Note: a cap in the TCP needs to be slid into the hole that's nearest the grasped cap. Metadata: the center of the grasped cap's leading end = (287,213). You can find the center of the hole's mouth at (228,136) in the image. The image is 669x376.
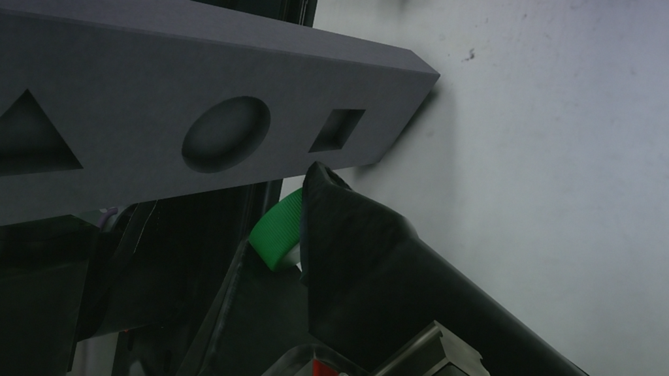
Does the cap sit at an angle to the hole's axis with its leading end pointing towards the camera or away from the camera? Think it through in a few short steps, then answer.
Leading end at (287,213)
10 mm back along its center line: (306,237)
If it were straight, that would be at (305,236)
The difference has a component of 1.4 px away from the camera
At about 1.1 px/mm, that's 1.4 / 1.1 = 1.3 mm
Its rear end leans asin(1.3 / 10) = 7° that way, so its leading end points towards the camera
=> Towards
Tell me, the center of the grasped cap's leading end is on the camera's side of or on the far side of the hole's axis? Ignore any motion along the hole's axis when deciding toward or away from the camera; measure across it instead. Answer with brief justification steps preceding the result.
Leading end at (287,213), hole at (228,136)
Gap along the axis ≈ 34.4 mm
Pushed straight in, it lands at (232,144)
Its miss has a component of 8.0 px away from the camera
Scale that way ≈ 1.76 px/mm
Offset = 8.0 / 1.76 = 4.5 mm
=> Far side
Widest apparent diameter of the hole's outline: 100 px
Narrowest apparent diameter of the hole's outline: 62 px
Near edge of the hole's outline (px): (207,109)
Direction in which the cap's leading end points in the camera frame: [-0.63, -0.73, 0.27]
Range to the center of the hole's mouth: 14.9 cm
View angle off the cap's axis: 73°
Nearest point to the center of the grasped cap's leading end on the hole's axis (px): (285,207)
